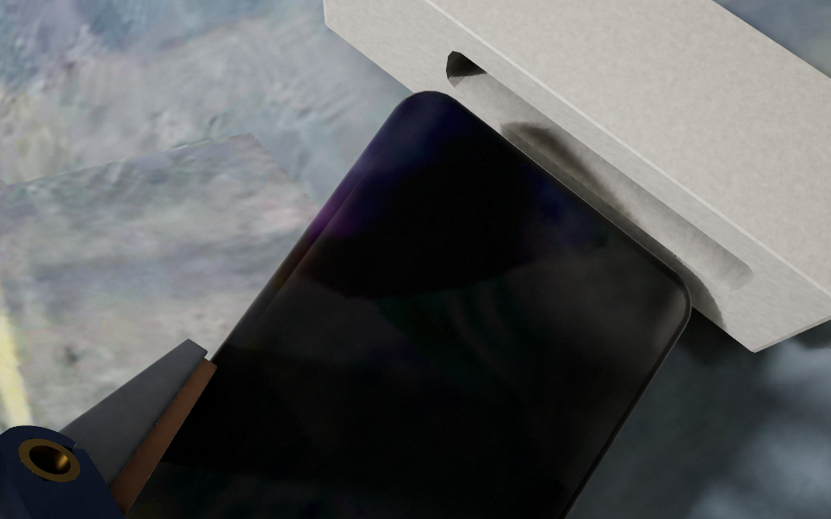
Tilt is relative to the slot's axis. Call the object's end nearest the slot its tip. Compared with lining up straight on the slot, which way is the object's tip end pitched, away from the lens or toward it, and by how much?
Toward the lens, 11°
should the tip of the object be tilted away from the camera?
yes
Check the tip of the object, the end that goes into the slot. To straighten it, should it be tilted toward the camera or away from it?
Away from it
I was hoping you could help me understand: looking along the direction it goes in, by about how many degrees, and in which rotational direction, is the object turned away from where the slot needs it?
19° clockwise
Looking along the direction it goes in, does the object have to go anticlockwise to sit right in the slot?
Yes
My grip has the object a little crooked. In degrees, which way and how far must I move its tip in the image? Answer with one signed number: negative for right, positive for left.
-7°
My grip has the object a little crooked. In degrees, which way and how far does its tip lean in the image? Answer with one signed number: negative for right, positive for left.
7°
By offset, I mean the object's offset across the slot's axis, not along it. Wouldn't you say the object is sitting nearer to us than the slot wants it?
Yes
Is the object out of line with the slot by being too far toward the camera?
Yes
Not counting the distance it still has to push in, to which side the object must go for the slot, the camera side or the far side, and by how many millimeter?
To the far side, 2 mm.
